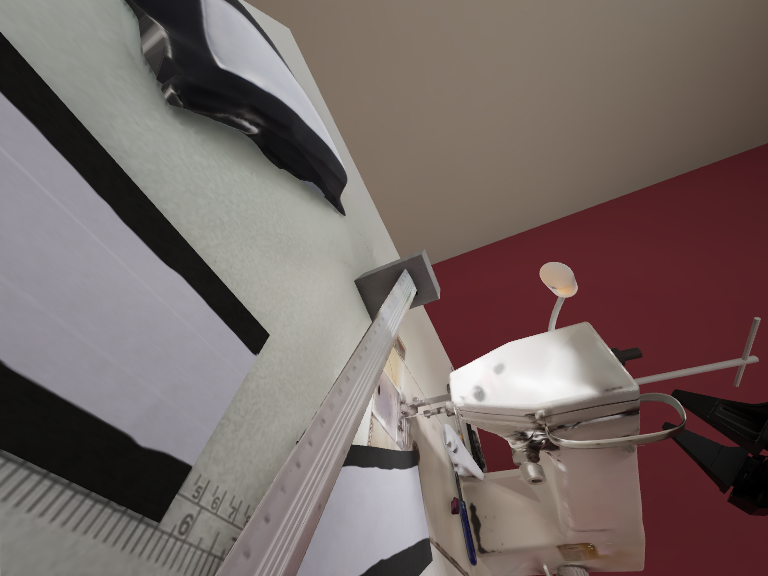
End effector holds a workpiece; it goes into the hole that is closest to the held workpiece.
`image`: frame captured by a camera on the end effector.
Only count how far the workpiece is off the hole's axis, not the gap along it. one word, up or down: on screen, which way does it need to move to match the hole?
down
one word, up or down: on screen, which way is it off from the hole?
up
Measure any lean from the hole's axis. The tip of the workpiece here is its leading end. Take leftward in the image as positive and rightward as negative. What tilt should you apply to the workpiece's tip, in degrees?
4.3°
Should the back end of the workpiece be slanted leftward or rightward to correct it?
It should be slanted rightward.
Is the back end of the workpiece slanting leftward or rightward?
It slants leftward.
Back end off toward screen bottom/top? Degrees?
Toward screen bottom, 9.4°
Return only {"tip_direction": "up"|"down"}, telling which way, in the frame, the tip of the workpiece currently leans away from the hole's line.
{"tip_direction": "up"}
